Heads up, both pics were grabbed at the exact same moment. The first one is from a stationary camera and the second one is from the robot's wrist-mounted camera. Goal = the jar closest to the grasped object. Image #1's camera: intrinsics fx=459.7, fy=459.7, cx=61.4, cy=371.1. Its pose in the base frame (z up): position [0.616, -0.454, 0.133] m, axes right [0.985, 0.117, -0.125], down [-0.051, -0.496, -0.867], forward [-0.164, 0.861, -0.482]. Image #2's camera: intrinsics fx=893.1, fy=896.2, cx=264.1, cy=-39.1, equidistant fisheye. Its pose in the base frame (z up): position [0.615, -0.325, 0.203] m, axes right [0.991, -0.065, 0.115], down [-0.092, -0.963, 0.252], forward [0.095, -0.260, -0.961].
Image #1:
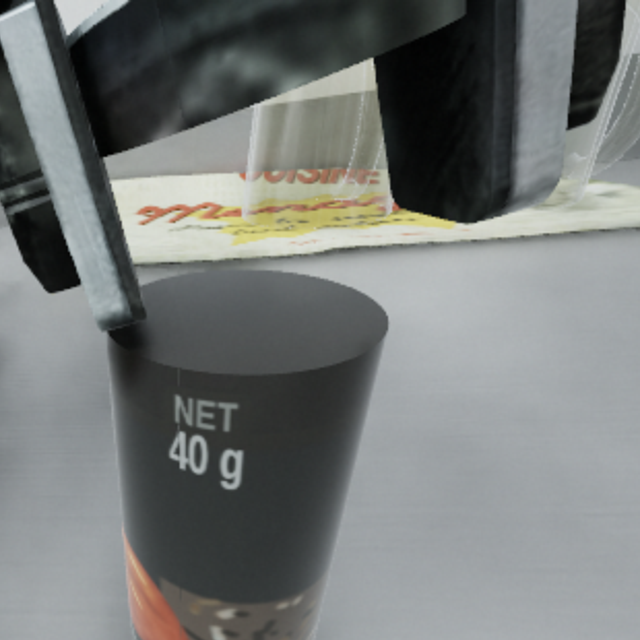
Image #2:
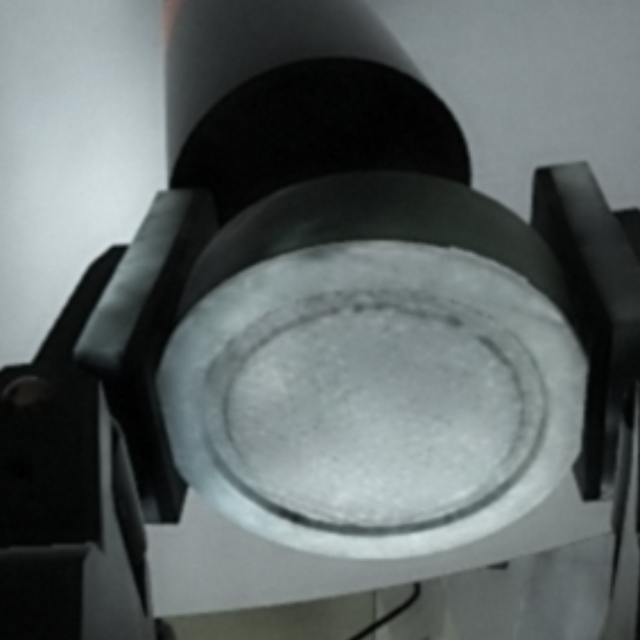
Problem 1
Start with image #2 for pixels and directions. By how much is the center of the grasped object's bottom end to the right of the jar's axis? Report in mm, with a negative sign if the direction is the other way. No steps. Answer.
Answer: 0.2
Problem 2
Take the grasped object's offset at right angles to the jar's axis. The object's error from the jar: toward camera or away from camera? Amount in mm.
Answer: Away from camera, 0.6 mm.
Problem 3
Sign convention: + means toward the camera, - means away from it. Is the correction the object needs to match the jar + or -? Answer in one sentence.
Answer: The correction is +.
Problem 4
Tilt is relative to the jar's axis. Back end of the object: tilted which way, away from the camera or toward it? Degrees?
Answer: Toward the camera, 5°
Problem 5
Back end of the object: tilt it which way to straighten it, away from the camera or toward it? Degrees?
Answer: Away from the camera, 5°
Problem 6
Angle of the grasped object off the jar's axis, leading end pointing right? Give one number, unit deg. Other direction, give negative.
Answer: 13
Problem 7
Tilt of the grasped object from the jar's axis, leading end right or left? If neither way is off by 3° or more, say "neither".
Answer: right
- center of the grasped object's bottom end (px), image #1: (249,95)
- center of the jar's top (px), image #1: (232,309)
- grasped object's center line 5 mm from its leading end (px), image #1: (241,50)
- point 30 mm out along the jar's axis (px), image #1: (246,85)
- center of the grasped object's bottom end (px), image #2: (375,342)
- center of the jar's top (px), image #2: (323,201)
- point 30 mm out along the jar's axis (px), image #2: (375,346)
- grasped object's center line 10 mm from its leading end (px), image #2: (373,407)
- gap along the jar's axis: 28.8 mm
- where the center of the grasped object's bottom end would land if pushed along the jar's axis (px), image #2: (326,205)
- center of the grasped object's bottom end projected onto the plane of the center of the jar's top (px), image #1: (235,311)
